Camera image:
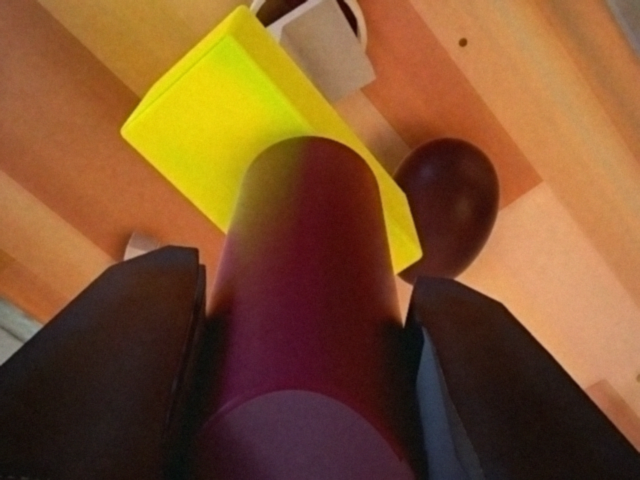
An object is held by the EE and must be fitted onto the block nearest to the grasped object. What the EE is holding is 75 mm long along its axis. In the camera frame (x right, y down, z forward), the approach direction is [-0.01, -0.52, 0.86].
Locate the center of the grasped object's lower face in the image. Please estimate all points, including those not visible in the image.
(309, 200)

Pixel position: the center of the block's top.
(280, 199)

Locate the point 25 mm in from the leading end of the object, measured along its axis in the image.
(306, 274)

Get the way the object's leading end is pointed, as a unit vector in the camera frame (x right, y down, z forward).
[0.01, -0.52, 0.85]

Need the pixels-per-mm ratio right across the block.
5.1

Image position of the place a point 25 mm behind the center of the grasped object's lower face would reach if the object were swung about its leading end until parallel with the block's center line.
(309, 274)

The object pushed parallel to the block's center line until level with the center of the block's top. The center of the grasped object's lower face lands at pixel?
(309, 192)

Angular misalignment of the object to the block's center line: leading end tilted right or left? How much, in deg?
1° right

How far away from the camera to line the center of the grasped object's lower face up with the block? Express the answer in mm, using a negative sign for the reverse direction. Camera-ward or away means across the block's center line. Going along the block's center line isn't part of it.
1.9

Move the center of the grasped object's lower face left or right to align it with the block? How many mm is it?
5.6 mm left

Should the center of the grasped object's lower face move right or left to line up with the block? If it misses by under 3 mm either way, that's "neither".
left

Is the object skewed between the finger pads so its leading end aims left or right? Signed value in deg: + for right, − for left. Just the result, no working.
0

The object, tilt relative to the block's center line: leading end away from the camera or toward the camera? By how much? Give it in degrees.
0°
